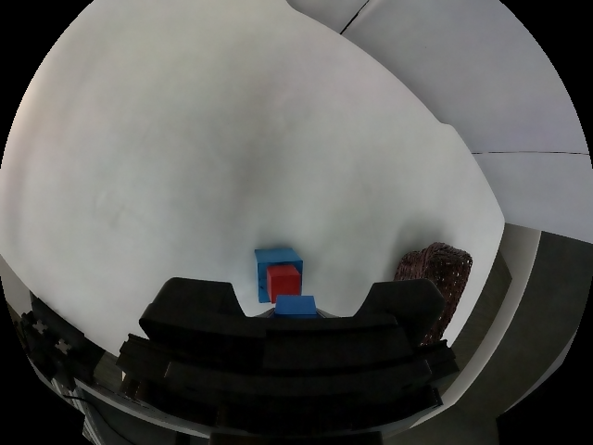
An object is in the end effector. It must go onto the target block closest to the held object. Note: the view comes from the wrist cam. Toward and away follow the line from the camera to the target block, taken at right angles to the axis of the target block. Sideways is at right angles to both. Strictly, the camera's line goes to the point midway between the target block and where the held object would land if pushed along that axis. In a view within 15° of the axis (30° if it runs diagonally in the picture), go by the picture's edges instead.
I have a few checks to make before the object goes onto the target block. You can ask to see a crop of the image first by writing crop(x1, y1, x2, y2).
crop(240, 260, 340, 360)
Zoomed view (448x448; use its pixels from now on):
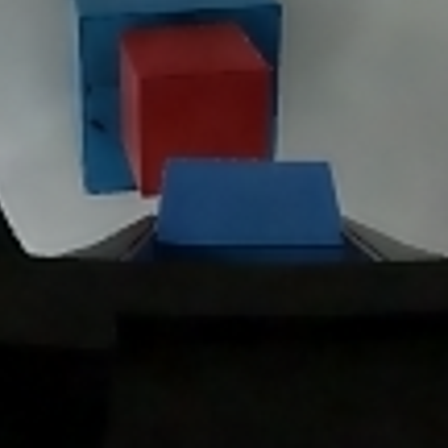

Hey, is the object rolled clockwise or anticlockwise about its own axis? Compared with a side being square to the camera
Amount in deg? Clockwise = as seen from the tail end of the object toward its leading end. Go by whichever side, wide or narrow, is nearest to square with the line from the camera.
clockwise, 2°

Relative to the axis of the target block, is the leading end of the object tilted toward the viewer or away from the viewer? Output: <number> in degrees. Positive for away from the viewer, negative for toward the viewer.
7

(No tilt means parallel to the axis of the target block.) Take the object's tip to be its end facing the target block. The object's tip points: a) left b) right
b

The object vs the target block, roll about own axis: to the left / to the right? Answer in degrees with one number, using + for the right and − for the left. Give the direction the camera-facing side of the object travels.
1
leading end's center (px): [245, 226]
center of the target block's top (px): [205, 135]
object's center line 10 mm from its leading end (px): [245, 256]
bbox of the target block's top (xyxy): [137, 66, 272, 200]
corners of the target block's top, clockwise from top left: [137, 77], [272, 66], [268, 187], [140, 200]
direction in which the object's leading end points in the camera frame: [-0.01, -0.13, 0.99]
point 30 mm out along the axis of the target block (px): [241, 207]
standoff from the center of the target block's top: 34 mm
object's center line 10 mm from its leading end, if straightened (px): [259, 256]
